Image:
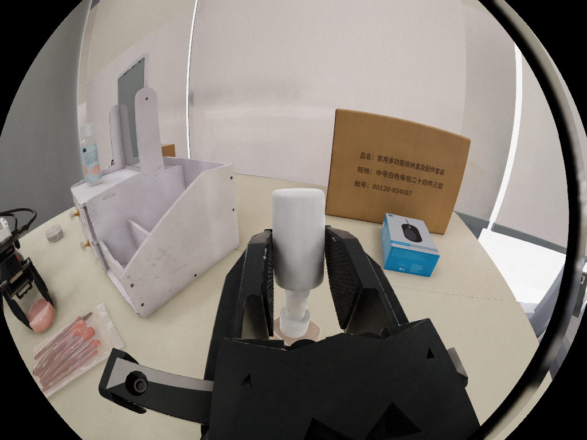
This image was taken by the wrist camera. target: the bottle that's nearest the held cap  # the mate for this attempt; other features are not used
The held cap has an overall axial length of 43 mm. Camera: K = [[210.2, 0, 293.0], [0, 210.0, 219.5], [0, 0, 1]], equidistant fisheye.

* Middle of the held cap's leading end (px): (299, 278)
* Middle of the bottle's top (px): (297, 290)
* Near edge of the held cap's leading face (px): (297, 291)
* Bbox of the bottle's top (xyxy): [284, 281, 310, 299]
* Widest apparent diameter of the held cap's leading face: 50 px
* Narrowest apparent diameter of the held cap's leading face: 24 px
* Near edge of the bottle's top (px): (296, 299)
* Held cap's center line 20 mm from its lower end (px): (298, 239)
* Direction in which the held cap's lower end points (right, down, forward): [0.02, 0.98, 0.22]

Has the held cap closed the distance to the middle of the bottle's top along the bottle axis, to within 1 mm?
No
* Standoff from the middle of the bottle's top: 17.6 mm
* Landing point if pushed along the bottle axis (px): (296, 301)

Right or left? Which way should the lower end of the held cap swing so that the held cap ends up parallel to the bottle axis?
Left

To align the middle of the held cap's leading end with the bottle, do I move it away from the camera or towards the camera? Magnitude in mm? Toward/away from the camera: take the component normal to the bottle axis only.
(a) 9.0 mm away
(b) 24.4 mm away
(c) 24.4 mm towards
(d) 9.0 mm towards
a

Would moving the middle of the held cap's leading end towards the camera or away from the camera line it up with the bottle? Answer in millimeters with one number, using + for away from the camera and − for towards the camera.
+9.0

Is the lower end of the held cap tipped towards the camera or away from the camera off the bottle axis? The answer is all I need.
Towards
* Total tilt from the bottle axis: 15.1°
